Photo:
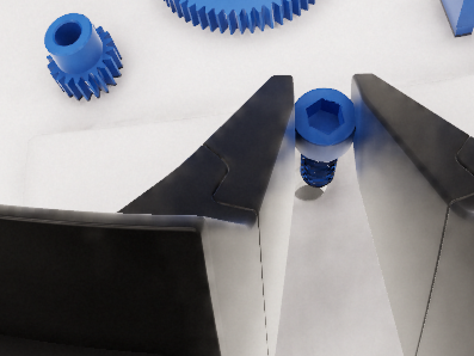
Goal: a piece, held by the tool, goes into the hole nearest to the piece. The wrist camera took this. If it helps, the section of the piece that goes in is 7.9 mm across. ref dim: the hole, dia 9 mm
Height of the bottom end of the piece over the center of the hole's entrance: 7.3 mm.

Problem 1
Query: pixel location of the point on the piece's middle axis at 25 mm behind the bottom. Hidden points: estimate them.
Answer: (323, 122)
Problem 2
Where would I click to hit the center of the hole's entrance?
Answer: (307, 182)
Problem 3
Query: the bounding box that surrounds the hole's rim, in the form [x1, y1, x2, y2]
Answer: [289, 165, 326, 200]
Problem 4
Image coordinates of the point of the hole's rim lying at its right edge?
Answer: (326, 181)
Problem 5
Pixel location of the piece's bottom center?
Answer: (317, 171)
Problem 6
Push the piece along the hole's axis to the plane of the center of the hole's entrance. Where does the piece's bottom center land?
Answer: (317, 182)
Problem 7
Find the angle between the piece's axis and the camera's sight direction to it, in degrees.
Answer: 22°
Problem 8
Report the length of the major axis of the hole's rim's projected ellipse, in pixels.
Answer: 38 px
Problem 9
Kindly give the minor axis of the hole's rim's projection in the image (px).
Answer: 35 px
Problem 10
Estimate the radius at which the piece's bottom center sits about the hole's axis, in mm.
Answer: 2.4 mm
